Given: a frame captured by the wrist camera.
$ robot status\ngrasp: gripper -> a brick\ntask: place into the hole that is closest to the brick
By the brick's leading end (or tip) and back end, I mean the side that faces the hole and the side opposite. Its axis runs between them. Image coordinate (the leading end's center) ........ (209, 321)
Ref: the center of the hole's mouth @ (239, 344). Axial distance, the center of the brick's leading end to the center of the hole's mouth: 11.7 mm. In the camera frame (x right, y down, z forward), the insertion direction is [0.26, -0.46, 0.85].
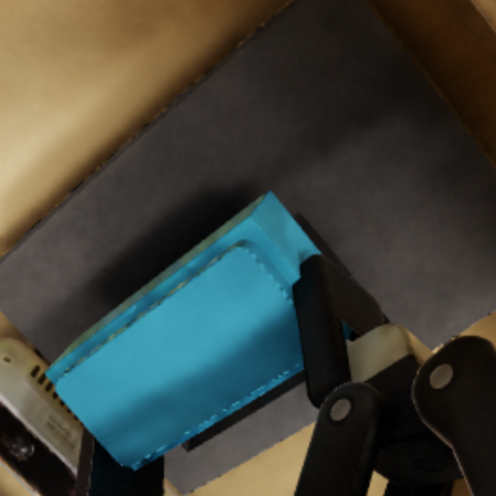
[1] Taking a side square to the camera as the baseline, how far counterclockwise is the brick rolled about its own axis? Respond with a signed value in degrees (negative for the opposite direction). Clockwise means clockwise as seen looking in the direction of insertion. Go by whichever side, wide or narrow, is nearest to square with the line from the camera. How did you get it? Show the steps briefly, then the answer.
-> Across its leading end, its midline runs from (165, 269) to (251, 372)
Square to the camera, that would run from (152, 283) to (265, 359)
So it's rolled about 19° clockwise
Answer: -19
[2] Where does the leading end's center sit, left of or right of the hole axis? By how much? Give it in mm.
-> Left, 8.5 mm
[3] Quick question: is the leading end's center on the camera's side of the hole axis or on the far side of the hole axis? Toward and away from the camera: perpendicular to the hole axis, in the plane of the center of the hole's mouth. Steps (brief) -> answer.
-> Leading end at (209, 321), hole at (239, 344)
Gap along the axis ≈ 11.7 mm
Pushed straight in, it lands at (218, 299)
Its miss has a component of 35.8 px towards the camera
Scale that way ≈ 3.49 px/mm
Offset = 35.8 / 3.49 = 10.3 mm
Answer: Camera's side
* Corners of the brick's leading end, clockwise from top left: (77, 337), (269, 189), (360, 302), (158, 431)
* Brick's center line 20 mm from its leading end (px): (183, 360)
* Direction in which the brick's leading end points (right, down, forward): [0.35, -0.40, 0.85]
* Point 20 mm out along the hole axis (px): (225, 387)
